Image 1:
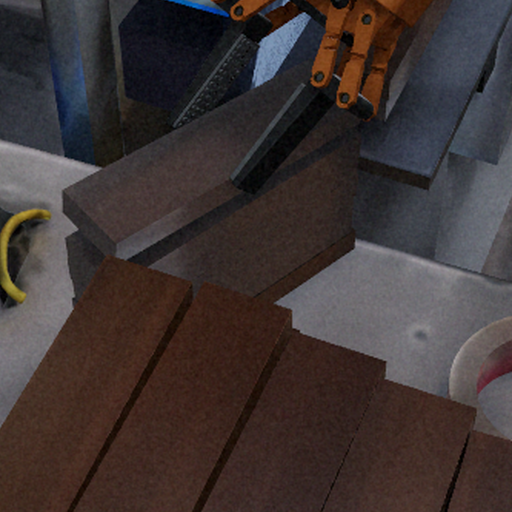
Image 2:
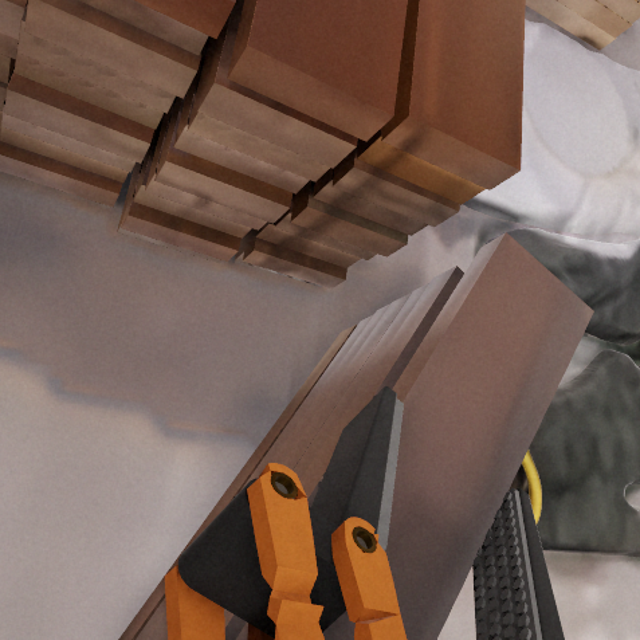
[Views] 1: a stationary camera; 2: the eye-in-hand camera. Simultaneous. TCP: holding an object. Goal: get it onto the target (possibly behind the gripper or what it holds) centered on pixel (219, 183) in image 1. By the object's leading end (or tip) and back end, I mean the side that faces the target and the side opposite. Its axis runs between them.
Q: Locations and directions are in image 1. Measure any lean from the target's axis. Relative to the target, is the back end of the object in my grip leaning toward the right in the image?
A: Yes
